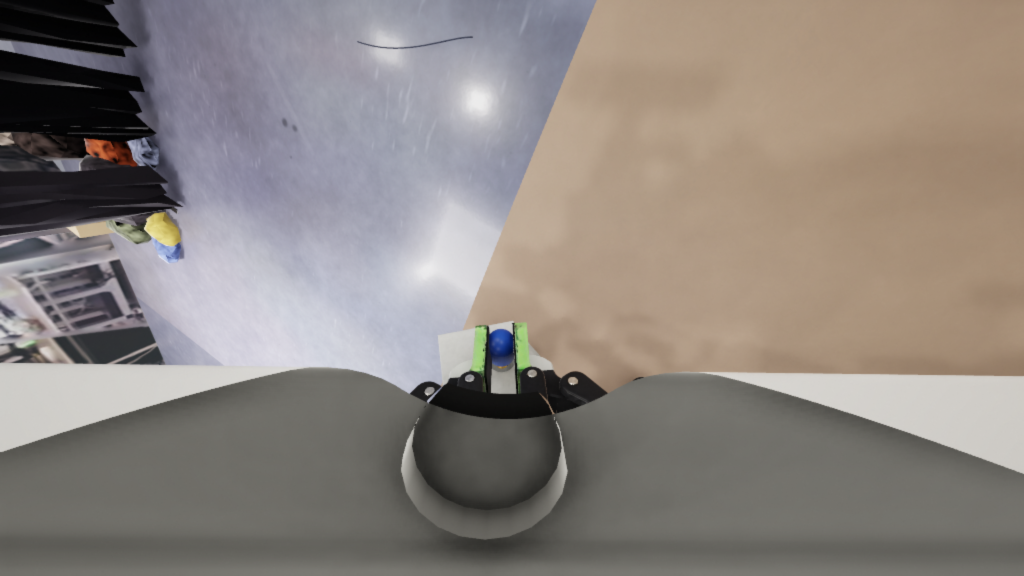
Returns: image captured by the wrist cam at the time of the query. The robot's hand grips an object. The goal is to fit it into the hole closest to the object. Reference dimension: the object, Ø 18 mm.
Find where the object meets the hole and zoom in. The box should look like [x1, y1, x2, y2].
[450, 310, 550, 410]
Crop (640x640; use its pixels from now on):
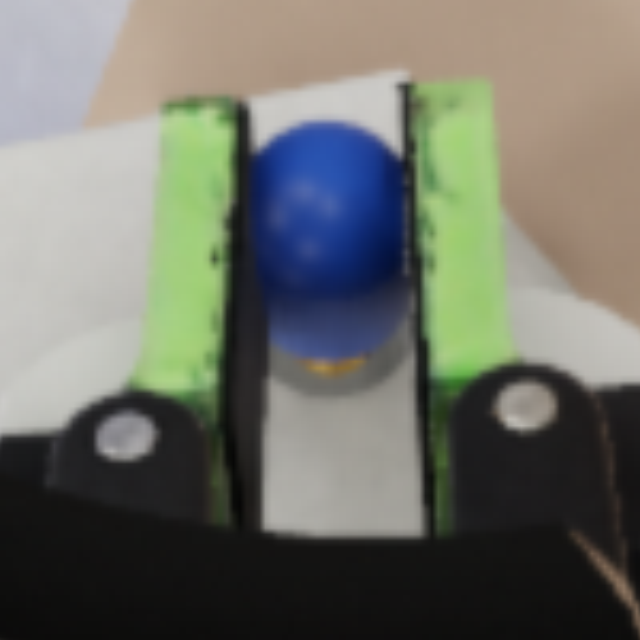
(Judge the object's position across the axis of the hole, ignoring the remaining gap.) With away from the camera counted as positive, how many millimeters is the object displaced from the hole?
-3.4 mm
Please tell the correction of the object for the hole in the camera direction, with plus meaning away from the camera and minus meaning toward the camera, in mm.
+3.4 mm
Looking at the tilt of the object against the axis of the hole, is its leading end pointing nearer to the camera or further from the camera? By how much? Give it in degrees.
Further, 1°
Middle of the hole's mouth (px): (331, 310)
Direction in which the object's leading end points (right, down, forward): [-0.01, 0.54, 0.84]
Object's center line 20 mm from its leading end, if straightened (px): (332, 266)
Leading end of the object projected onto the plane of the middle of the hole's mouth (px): (332, 339)
